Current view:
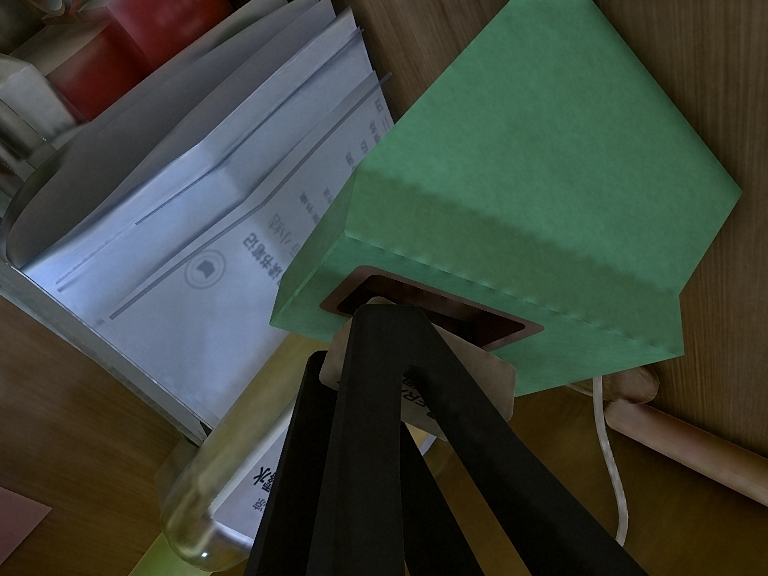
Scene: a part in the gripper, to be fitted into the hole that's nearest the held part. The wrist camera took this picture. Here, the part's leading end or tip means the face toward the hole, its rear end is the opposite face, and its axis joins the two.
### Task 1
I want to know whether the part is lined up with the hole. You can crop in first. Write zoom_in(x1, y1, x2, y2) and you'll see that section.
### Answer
zoom_in(190, 190, 550, 550)
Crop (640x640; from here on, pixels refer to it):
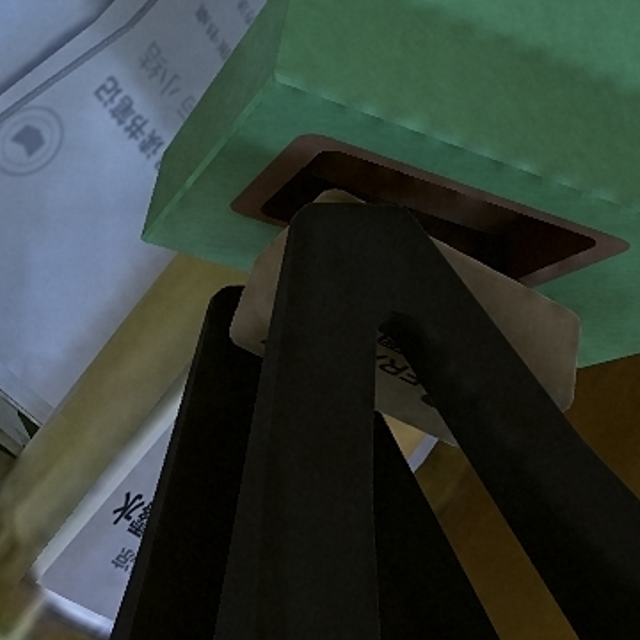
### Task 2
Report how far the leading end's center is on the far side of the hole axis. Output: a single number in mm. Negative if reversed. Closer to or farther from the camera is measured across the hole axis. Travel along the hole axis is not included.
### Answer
3
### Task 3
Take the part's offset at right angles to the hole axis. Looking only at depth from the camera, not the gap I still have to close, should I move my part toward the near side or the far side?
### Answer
Toward the near side.
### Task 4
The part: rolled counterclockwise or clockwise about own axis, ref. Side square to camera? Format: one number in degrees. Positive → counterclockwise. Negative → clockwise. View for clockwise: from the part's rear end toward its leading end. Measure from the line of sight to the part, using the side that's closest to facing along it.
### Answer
-25
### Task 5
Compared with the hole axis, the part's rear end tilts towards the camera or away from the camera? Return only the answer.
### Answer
towards
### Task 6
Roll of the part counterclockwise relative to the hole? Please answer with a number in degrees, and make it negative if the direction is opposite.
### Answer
-1
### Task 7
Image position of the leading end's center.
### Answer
[414, 284]
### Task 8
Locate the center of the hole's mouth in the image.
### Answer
[423, 226]
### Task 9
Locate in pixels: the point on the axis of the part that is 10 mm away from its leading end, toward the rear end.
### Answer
[399, 349]
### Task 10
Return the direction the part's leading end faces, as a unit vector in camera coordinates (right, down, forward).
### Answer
[0.24, -0.77, 0.59]
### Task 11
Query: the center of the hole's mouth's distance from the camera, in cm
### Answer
12.6 cm
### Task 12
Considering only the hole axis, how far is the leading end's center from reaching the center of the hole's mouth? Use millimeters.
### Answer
7 mm
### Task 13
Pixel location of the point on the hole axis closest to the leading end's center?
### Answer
[416, 276]
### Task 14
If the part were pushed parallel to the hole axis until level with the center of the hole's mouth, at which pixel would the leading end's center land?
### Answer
[420, 234]
